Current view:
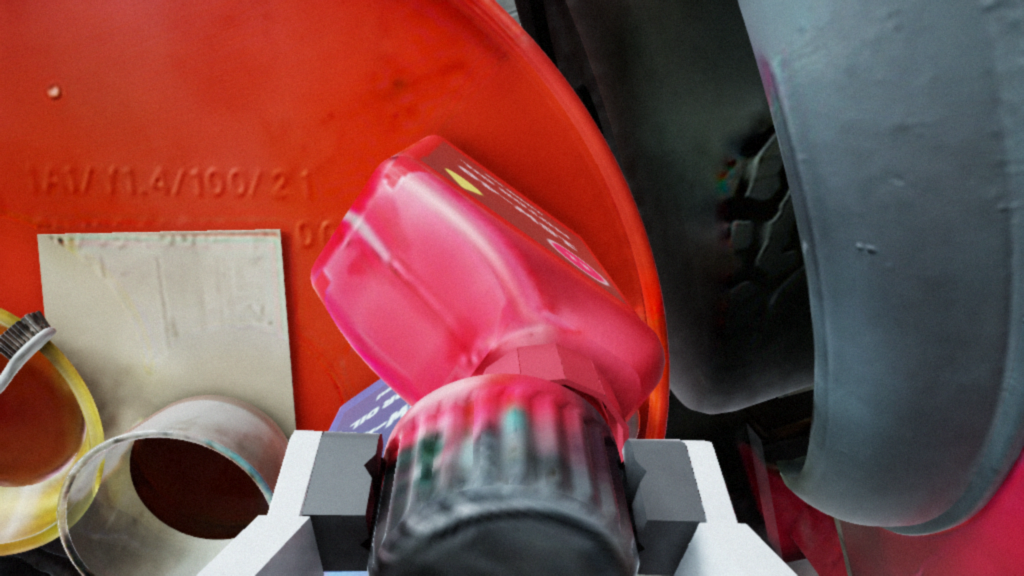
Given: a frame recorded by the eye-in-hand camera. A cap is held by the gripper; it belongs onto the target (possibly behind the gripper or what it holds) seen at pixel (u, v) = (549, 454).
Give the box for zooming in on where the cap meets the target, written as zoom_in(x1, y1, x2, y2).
zoom_in(250, 36, 790, 576)
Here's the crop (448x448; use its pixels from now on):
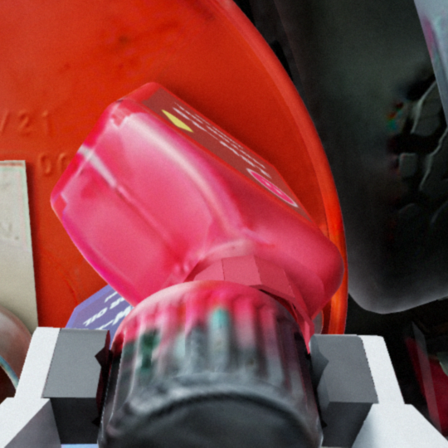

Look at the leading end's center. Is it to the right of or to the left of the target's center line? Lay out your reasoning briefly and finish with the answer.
Leading end at (208, 363), target at (248, 346)
Gap along the axis ≈ 27.1 mm
Pushed straight on, it lands at (206, 308)
Its miss has a component of 37.5 px to the left
Scale that way ≈ 3.58 px/mm
Offset = 37.5 / 3.58 = 10.5 mm
Final answer: left

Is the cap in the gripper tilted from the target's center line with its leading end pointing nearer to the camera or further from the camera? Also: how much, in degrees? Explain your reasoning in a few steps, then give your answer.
Leading end at (208, 363)
20 mm back along its center line: (210, 434)
If it were straight, that would be at (211, 420)
The difference has a component of 13.8 px further from the camera
At about 4.41 px/mm, that's 13.8 / 4.41 = 3.1 mm
Its rear end leans asin(3.1 / 20) = 9° that way, so its leading end points nearer to the camera
Final answer: 9 deg nearer

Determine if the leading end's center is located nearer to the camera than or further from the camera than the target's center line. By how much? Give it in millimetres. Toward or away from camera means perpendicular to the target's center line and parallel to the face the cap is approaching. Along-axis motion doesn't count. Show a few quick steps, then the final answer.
Leading end at (208, 363), target at (248, 346)
Gap along the axis ≈ 27.1 mm
Pushed straight on, it lands at (206, 308)
Its miss has a component of 43.0 px nearer to the camera
Scale that way ≈ 3.22 px/mm
Offset = 43.0 / 3.22 = 13.4 mm
Final answer: 13.4 mm nearer

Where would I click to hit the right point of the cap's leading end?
(306, 352)

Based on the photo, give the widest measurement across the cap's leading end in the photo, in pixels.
196

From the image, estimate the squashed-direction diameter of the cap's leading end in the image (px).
153

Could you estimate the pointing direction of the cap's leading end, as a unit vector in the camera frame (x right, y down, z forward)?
[-0.03, -0.42, 0.90]
